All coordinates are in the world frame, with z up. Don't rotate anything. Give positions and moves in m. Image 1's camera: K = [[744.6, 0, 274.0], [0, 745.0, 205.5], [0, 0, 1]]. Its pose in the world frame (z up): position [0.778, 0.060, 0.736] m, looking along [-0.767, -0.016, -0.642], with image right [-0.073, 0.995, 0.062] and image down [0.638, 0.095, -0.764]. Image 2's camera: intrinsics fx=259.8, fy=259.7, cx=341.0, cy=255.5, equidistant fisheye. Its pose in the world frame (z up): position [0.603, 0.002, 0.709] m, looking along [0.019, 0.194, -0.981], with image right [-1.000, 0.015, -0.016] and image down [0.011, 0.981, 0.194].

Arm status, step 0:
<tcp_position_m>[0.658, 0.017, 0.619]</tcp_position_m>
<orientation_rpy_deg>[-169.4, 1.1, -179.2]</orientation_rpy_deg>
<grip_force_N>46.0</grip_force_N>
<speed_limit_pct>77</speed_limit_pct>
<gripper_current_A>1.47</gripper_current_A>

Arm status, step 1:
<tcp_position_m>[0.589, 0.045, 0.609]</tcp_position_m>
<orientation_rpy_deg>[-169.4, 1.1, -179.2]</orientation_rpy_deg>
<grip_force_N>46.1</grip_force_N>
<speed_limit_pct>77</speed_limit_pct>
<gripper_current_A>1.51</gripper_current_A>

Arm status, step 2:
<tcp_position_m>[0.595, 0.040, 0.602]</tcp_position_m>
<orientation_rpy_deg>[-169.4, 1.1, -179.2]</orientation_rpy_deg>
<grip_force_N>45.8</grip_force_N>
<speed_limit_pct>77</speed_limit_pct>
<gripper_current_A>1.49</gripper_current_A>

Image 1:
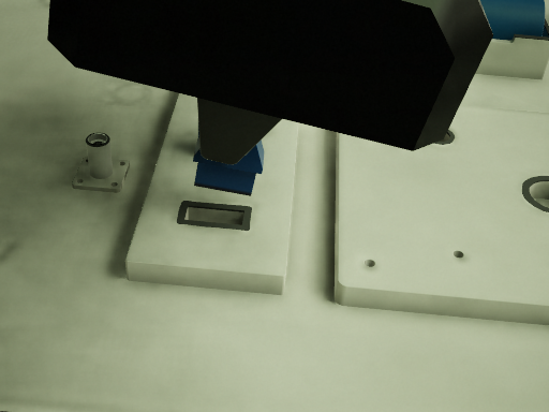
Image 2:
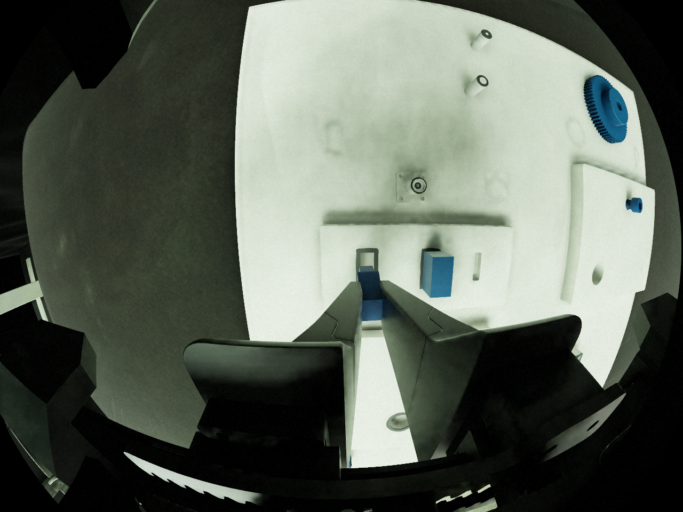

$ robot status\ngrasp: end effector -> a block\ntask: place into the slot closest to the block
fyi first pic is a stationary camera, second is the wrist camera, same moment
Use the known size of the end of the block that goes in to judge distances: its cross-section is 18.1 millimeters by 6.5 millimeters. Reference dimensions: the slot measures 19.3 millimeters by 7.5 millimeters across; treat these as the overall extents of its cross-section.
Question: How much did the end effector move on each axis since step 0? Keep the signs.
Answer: [-0.063, 0.023, -0.017]

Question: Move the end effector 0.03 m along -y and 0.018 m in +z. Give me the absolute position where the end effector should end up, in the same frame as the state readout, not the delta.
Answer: [0.595, 0.010, 0.620]

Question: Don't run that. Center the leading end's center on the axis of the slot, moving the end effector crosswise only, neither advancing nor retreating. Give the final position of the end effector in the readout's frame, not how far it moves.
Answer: [0.593, 0.037, 0.602]
